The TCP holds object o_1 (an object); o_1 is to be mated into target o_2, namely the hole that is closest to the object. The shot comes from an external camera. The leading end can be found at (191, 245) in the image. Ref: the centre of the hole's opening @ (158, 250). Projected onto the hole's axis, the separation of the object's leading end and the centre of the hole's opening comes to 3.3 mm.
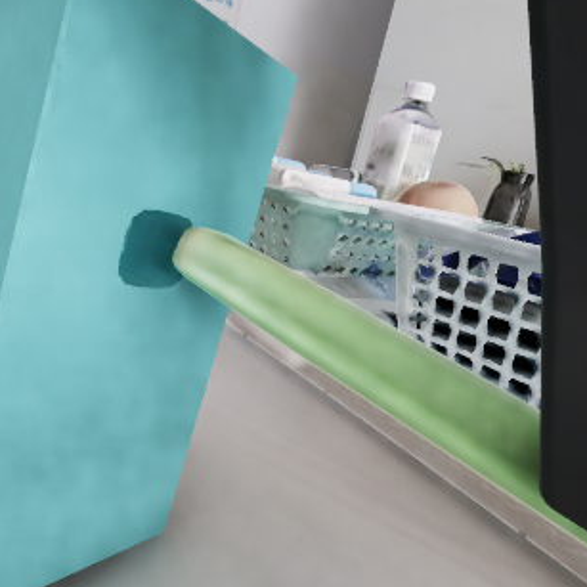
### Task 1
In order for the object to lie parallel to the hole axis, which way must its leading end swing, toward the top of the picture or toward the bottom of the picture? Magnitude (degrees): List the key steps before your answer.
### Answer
Leading end at (191, 245)
50 mm back along its center line: (441, 399)
If it were straight, that would be at (465, 341)
The difference has a component of 64.2 px toward the bottom of the picture
At about 7.11 px/mm, that's 64.2 / 7.11 = 9.0 mm
Its back end leans asin(9.0 / 50) = 10° that way, so its leading end points toward the top of the picture
So: down, 10°

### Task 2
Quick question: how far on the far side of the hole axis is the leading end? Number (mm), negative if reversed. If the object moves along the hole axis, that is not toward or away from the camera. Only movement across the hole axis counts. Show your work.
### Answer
Leading end at (191, 245), hole at (158, 250)
Gap along the axis ≈ 3.3 mm
Pushed straight in, it lands at (178, 241)
Its miss has a component of 15.5 px further from the camera
Scale that way ≈ 3.38 px/mm
Offset = 15.5 / 3.38 = 4.6 mm
So: +4.6

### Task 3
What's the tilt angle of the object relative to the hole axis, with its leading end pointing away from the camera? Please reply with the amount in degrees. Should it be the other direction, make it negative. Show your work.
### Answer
If it were straight, the object would be seen about 52° from end-on
It's seen about 59° from end-on
Its back end leans 59 - 52 = 7° further from the camera, so its leading end points nearer to the camera
So: -7
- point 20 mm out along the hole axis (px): (243, 282)
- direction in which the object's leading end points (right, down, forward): [-0.72, -0.48, 0.50]
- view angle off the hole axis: 49°
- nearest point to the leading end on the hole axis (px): (171, 255)
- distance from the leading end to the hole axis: 5.5 mm
